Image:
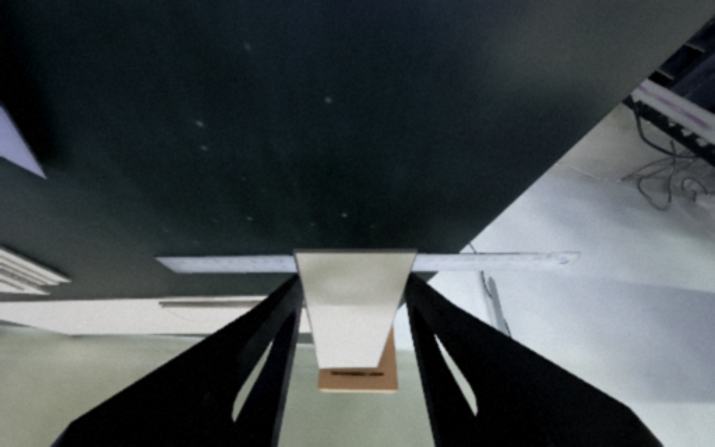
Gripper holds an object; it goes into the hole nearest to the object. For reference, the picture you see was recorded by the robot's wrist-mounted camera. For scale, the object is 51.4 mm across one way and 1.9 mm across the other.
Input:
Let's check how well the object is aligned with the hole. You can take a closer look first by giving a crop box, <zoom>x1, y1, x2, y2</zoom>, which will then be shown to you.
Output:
<zoom>260, 270, 420, 430</zoom>
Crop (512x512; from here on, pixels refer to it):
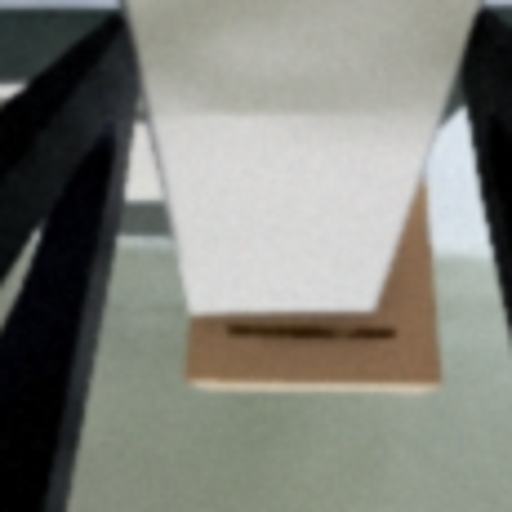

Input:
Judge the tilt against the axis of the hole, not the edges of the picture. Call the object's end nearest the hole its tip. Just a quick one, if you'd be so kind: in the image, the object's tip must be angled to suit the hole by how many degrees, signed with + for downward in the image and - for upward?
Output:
-8°

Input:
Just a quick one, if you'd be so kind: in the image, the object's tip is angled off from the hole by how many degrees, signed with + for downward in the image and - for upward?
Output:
+8°

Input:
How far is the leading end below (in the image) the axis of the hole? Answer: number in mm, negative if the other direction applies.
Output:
-3

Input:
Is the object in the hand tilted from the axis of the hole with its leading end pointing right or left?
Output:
left

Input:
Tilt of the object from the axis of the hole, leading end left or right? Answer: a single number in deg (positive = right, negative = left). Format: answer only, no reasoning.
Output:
-3

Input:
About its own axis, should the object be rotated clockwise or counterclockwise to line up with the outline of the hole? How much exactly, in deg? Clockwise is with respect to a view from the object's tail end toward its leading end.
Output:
2 degrees clockwise

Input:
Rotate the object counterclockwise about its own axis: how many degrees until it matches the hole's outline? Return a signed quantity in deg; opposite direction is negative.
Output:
-2
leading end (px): [283, 309]
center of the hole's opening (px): [311, 331]
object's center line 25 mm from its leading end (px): [284, 280]
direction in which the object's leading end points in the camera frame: [-0.05, 0.72, 0.69]

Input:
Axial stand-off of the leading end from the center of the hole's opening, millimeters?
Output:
Can't tell exactly from nearly end-on: about 8 to 36 mm. A look from the side would help.
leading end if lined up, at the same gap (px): [309, 320]
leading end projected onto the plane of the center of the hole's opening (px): [287, 322]
